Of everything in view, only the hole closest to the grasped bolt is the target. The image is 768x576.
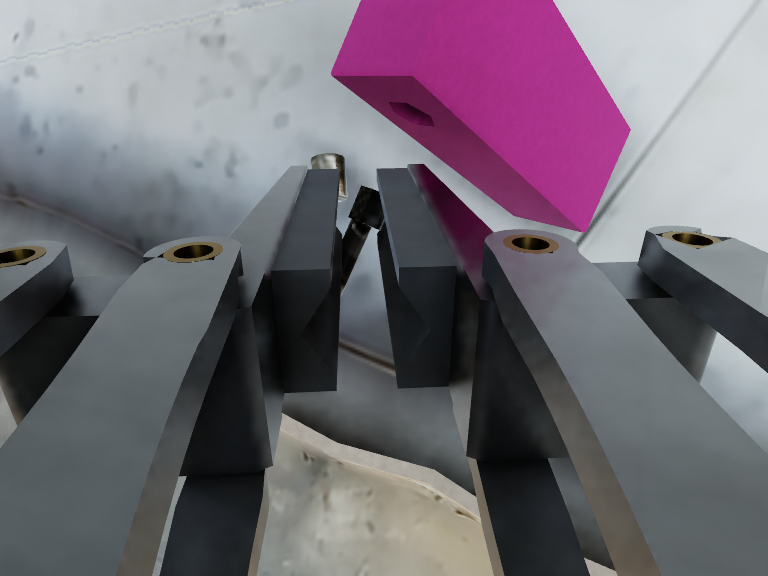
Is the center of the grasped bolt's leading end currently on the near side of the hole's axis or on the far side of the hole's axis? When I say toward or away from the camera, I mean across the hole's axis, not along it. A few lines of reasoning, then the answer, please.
Leading end at [377, 192], hole at [412, 114]
Gap along the axis ≈ 20.3 mm
Pushed straight in, it lands at [410, 116]
Its miss has a component of 2.5 px to the far side
Scale that way ≈ 1.26 px/mm
Offset = 2.5 / 1.26 = 2.0 mm
Final answer: far side
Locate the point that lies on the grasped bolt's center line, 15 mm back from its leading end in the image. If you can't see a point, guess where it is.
[354, 247]
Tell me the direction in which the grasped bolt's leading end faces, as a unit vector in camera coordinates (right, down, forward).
[0.40, -0.91, -0.08]
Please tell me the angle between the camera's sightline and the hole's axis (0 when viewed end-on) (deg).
73
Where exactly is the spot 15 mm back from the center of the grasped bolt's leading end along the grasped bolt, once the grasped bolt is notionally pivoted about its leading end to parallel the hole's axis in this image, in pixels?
[354, 247]
